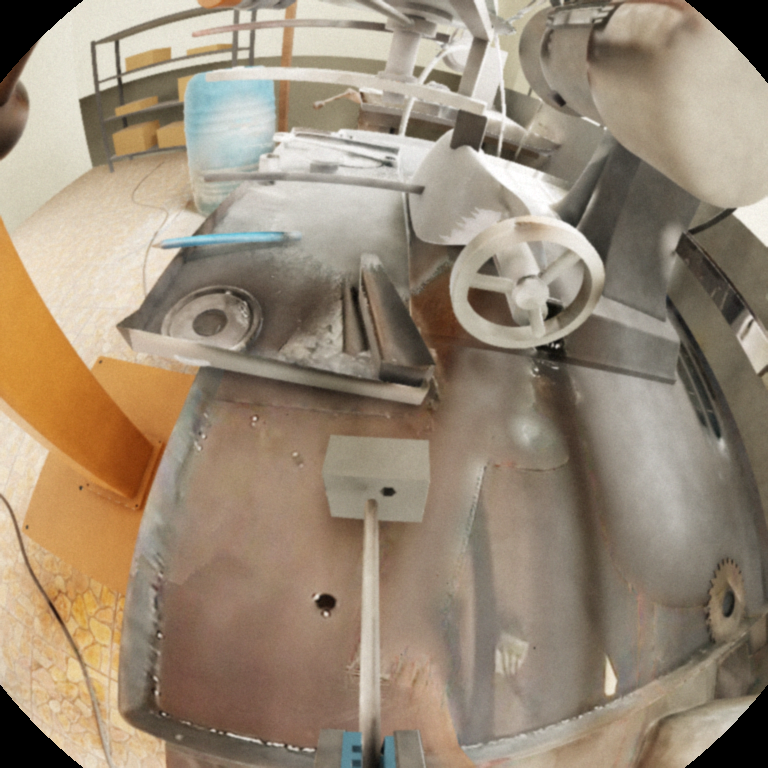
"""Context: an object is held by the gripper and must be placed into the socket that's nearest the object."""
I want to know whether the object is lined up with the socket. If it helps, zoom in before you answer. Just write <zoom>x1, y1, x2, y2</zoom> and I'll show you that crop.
<zoom>300, 460, 410, 570</zoom>
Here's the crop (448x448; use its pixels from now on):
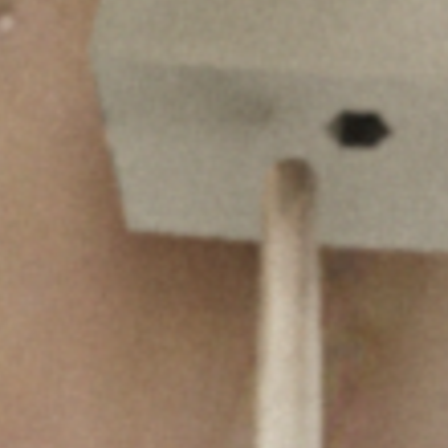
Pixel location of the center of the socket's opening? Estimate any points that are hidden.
(358, 129)
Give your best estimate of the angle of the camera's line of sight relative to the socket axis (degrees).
56 deg
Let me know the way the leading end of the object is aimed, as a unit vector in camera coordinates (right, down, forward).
[-0.02, -0.45, 0.89]
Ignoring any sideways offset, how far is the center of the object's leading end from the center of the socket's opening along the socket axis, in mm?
8.6 mm
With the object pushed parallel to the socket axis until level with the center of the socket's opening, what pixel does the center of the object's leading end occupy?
(298, 107)
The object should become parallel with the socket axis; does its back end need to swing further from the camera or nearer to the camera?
Further
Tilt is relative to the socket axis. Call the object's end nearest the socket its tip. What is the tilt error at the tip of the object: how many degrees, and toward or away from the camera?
11° away from the camera
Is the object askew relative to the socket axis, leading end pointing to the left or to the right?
Left
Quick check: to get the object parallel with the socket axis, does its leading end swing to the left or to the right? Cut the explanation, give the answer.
Right
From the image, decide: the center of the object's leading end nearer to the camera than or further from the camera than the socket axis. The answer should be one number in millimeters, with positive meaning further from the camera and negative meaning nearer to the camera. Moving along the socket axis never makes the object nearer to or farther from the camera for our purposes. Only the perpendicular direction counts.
-3.2
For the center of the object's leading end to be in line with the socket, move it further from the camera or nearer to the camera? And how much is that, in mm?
Further, 3.2 mm
